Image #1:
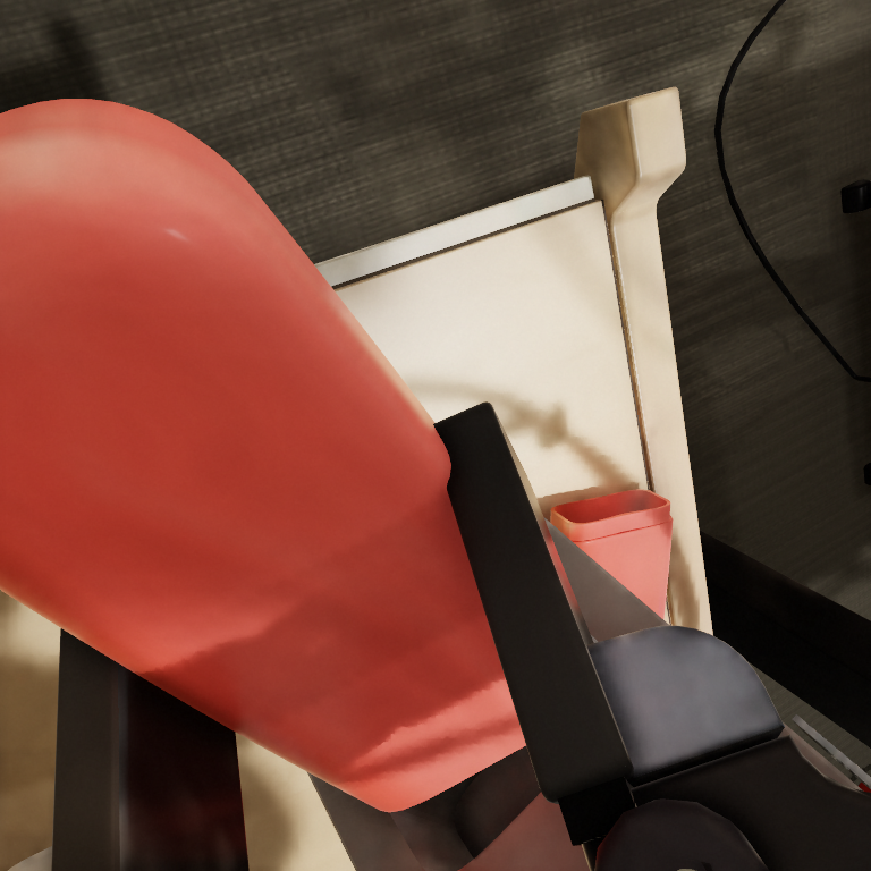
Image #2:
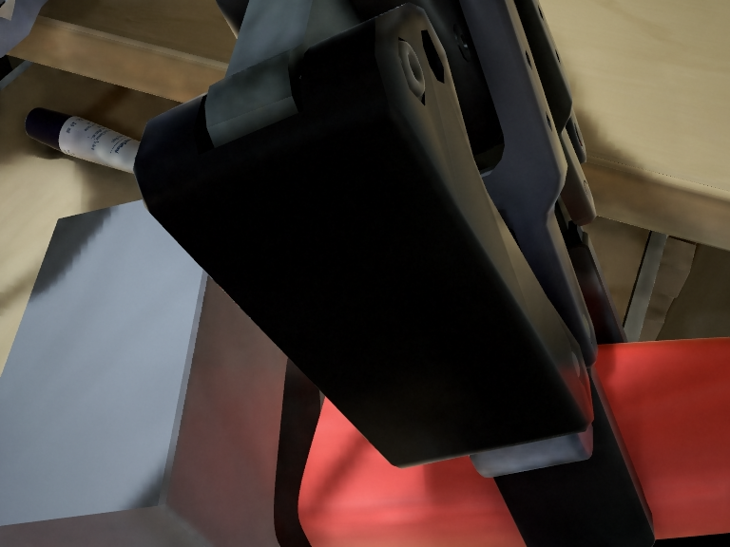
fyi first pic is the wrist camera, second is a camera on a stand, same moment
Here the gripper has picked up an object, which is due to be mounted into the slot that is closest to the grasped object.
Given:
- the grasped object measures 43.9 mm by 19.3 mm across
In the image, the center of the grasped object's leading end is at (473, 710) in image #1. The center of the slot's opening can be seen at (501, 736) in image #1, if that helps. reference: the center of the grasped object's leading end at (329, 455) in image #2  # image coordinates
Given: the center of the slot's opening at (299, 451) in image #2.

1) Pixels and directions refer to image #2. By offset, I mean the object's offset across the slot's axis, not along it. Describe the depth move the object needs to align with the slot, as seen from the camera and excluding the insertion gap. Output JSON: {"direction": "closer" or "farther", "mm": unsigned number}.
{"direction": "closer", "mm": 4}
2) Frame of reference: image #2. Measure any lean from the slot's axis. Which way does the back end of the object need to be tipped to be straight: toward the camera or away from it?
The back end needs to be tipped away from the camera.
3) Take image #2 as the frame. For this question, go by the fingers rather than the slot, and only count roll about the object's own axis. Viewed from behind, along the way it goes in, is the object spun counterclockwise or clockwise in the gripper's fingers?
counterclockwise
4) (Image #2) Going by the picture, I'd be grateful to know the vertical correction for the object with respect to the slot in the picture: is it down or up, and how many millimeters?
Up, 2 mm
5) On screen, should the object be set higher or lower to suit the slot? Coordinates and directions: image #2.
higher
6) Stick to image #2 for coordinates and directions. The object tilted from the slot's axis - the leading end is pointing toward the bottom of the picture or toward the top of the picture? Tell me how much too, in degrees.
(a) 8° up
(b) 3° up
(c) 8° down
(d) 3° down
b
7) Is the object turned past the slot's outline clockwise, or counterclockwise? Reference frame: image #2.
clockwise
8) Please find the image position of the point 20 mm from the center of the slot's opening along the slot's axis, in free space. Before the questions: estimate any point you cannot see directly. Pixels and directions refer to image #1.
(452, 703)
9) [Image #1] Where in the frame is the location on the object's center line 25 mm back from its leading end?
(414, 656)
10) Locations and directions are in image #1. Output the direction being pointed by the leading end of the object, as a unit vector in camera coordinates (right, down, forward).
[0.38, 0.60, 0.70]
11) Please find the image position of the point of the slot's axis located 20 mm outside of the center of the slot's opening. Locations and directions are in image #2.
(389, 438)
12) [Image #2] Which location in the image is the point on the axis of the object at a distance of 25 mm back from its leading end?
(441, 447)
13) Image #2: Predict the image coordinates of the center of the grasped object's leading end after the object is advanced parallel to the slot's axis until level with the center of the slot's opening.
(306, 458)
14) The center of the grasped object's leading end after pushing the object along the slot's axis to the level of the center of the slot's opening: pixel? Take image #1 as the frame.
(485, 718)
